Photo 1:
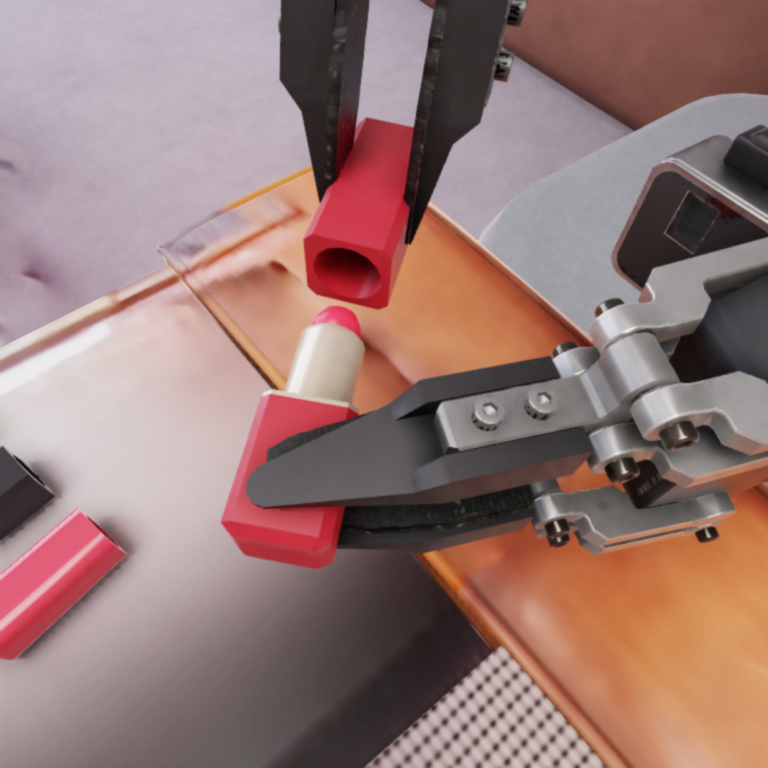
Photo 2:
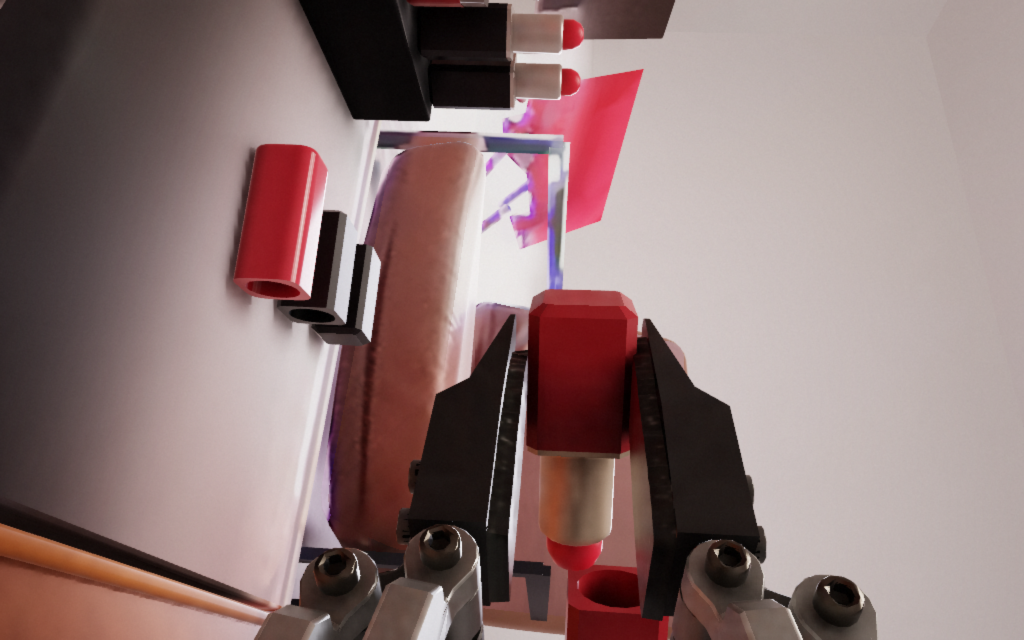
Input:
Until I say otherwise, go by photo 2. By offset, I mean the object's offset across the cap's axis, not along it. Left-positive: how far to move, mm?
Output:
-9.3 mm
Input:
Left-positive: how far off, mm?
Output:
9.3 mm
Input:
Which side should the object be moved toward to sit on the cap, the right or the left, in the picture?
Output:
right
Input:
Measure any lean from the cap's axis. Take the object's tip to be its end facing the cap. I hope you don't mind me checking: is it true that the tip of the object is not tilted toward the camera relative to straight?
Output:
Yes
